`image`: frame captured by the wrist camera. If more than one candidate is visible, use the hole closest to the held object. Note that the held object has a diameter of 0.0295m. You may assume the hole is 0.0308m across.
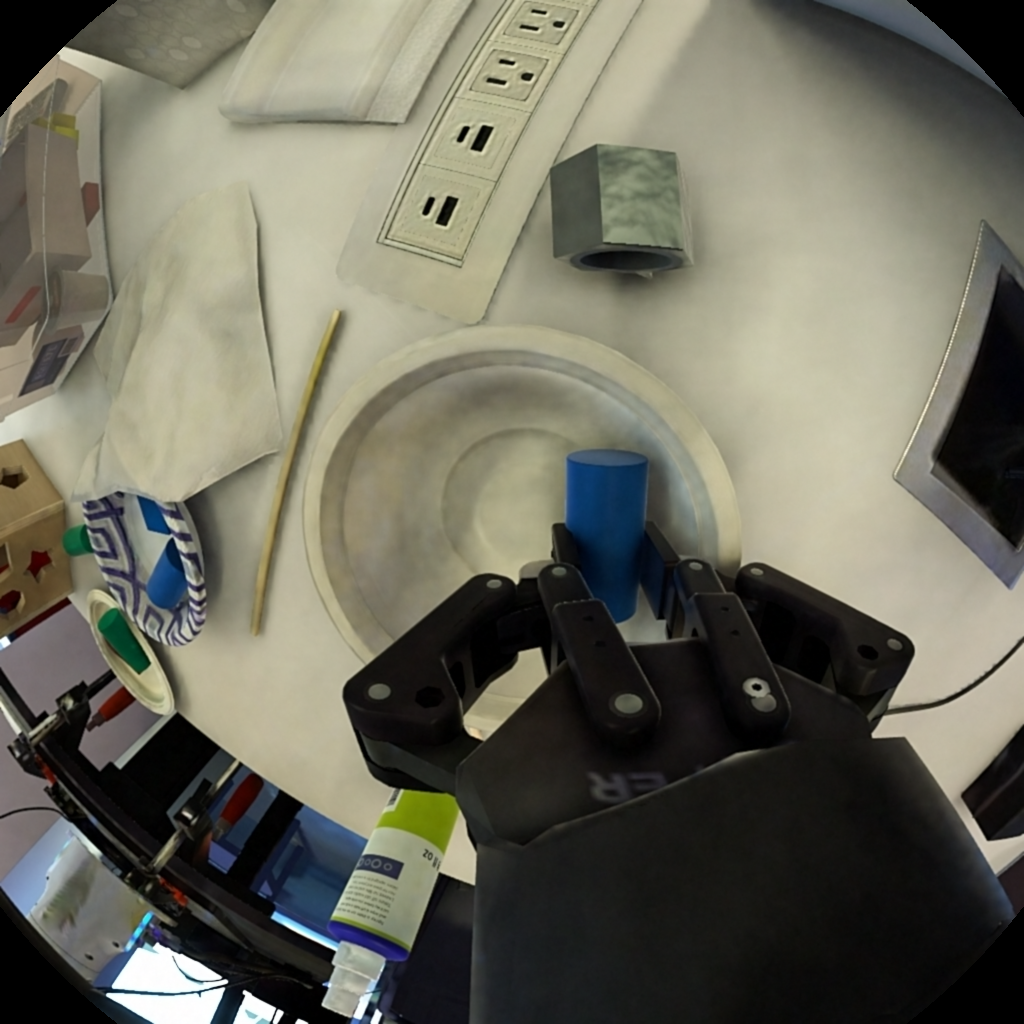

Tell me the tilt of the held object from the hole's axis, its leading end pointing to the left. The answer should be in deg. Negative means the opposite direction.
0.2
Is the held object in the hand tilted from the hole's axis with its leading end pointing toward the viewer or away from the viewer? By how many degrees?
0.6° away
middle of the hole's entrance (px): (626, 261)
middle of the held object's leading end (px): (607, 456)
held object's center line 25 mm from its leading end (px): (605, 523)
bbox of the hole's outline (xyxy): [580, 250, 672, 269]
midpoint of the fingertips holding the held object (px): (601, 542)
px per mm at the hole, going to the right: 3.0
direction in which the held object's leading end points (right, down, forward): [-0.03, -0.95, -0.33]
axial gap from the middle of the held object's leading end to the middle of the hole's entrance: 67.8 mm
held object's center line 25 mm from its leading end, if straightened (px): (604, 523)
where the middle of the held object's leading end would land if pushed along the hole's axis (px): (606, 262)
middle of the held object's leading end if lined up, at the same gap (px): (626, 458)
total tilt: 0.6°
